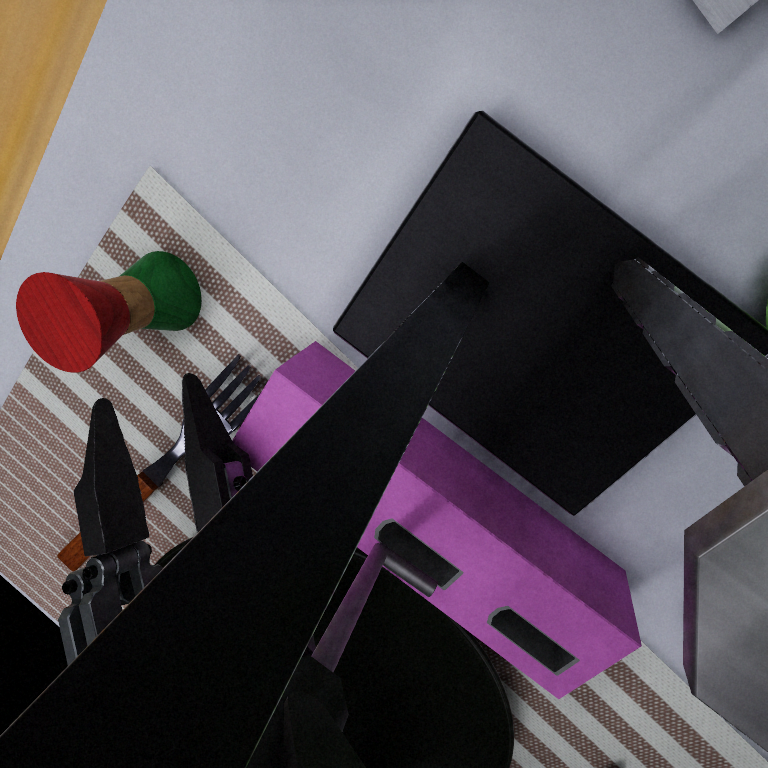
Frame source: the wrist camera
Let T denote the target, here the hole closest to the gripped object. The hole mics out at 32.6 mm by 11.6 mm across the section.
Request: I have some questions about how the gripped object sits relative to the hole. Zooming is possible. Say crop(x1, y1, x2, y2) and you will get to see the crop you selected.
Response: crop(170, 358, 580, 768)
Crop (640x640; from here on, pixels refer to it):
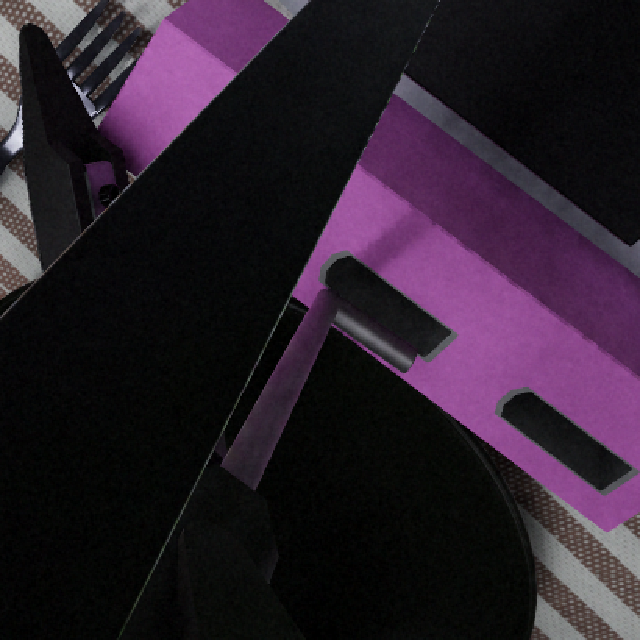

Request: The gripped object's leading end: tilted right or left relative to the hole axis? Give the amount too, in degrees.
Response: 0°

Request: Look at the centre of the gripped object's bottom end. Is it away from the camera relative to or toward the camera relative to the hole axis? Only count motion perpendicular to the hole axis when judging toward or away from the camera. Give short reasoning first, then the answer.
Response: Leading end at (365,323), hole at (384,305)
Gap along the axis ≈ 5.2 mm
Pushed straight in, it lands at (370,309)
Its miss has a component of 9.5 px away from the camera
Scale that way ≈ 3.17 px/mm
Offset = 9.5 / 3.17 = 3.0 mm
=> away

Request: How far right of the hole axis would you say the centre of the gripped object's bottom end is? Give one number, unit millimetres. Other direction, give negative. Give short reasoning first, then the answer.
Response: Leading end at (365,323), hole at (384,305)
Gap along the axis ≈ 5.2 mm
Pushed straight in, it lands at (370,309)
Its miss has a component of 12.2 px left
Scale that way ≈ 4.12 px/mm
Offset = 12.2 / 4.12 = 3.0 mm
=> -3.0

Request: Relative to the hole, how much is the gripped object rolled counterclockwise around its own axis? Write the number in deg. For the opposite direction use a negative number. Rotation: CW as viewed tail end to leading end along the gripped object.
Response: 6

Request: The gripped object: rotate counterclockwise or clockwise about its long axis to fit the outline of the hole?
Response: clockwise

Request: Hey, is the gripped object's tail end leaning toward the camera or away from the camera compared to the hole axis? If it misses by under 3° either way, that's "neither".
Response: toward
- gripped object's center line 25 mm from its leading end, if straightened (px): (337,402)
